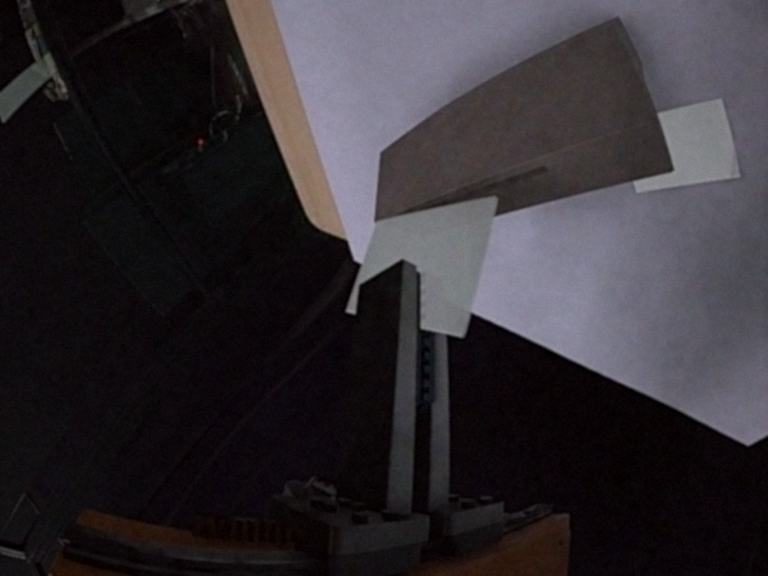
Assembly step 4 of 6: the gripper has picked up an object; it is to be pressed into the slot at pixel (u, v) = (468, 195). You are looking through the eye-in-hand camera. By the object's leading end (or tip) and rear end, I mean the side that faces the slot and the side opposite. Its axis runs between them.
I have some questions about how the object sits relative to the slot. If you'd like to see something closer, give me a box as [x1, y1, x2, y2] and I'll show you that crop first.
[180, 0, 600, 420]
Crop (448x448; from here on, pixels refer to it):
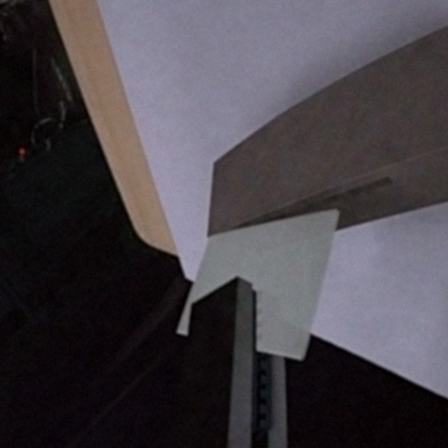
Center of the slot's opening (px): (307, 208)
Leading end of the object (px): (262, 224)
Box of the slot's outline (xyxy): [242, 176, 394, 232]
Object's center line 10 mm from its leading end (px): (254, 252)
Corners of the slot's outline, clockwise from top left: (242, 229), (387, 176), (394, 182), (250, 232)
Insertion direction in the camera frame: [0.07, -0.99, 0.15]
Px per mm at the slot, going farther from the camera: 1.2
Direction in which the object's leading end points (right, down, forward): [0.29, -0.94, 0.16]
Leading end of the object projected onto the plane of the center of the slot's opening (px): (263, 203)

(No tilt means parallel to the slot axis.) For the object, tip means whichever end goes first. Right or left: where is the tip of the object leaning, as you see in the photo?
right

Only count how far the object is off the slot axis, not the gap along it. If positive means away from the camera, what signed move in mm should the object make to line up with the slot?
+2.9 mm

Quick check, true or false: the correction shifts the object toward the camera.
False

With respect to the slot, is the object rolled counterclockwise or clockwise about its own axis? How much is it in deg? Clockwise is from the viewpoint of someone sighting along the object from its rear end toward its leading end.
1° clockwise

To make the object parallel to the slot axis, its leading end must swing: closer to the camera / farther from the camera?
Closer
